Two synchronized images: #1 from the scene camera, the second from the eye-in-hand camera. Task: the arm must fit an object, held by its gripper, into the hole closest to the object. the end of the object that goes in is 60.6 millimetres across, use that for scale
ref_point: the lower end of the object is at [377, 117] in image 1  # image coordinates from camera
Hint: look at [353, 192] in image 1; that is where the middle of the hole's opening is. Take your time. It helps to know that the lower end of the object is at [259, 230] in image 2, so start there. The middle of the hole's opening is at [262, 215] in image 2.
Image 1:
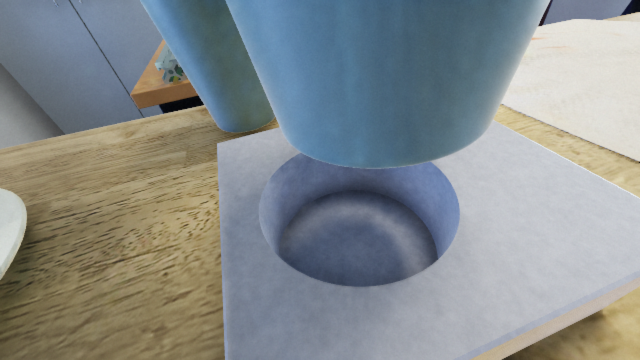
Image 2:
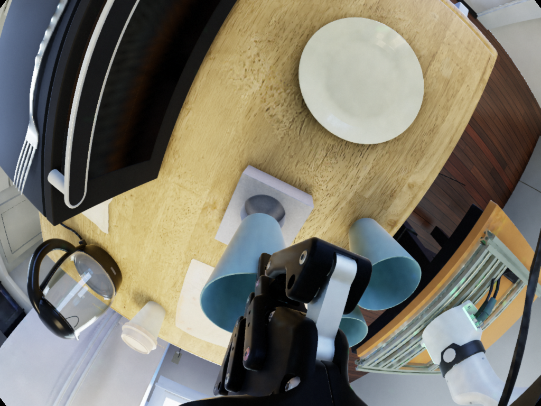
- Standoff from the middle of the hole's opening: 22.4 mm
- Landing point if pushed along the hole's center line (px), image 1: [374, 177]
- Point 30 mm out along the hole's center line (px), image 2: [259, 226]
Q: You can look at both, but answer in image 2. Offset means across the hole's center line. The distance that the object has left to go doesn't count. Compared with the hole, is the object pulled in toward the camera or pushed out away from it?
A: Pushed out
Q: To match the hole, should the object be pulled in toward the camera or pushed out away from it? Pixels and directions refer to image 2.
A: Pulled in
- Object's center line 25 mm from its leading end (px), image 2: [258, 241]
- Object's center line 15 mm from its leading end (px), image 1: [377, 59]
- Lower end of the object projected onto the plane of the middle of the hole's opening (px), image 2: [262, 222]
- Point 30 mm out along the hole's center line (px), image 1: [351, 104]
